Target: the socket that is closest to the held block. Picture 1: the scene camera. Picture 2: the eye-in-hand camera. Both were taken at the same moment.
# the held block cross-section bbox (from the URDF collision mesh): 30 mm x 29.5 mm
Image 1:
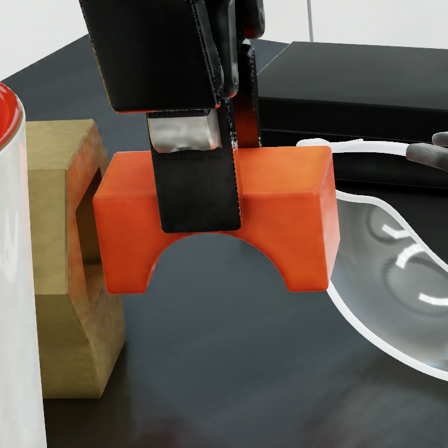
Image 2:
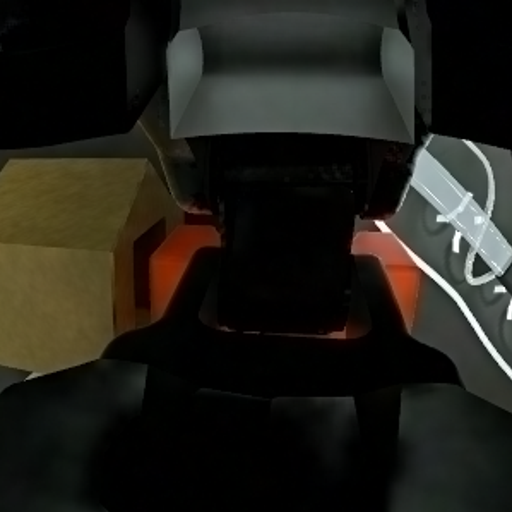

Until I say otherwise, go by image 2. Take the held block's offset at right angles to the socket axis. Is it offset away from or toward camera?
Toward
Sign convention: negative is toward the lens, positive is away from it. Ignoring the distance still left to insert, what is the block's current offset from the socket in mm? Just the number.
-4.5
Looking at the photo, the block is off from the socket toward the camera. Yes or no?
Yes
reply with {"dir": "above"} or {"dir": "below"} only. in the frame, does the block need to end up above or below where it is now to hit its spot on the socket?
{"dir": "above"}
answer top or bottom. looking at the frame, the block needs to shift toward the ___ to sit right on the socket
top
